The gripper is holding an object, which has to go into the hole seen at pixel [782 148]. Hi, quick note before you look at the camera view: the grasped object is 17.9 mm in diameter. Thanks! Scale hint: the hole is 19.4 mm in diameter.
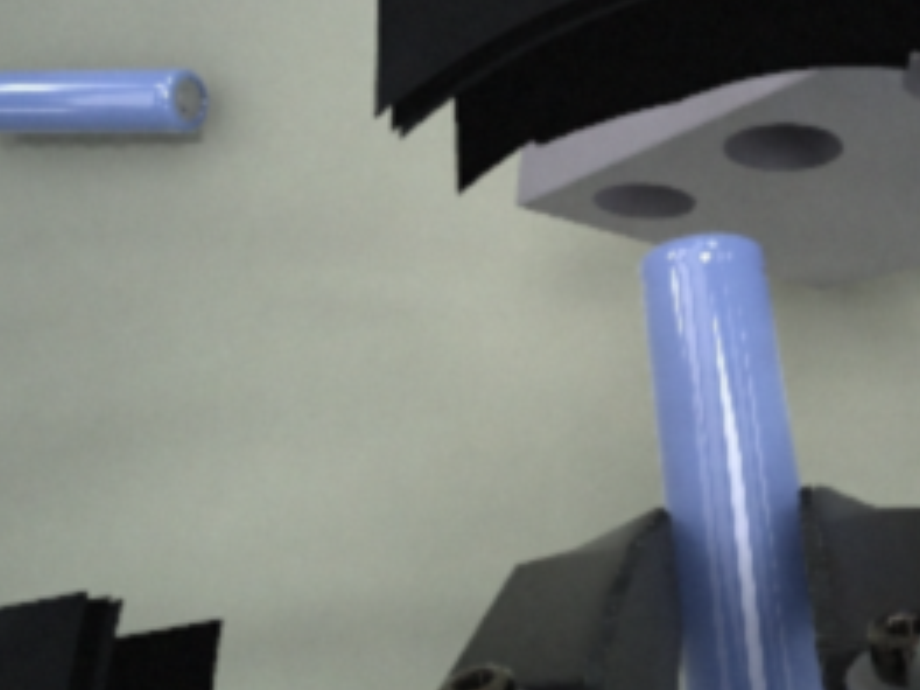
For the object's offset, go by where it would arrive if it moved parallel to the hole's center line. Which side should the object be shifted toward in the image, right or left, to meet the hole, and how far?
Right, 12.4 mm
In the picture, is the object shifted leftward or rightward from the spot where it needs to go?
It's shifted leftward.
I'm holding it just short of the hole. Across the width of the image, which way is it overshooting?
To the left.
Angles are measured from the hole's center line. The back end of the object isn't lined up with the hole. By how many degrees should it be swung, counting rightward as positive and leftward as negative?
-9°
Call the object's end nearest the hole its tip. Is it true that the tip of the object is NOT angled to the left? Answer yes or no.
no
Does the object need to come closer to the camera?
No.
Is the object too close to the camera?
Yes.
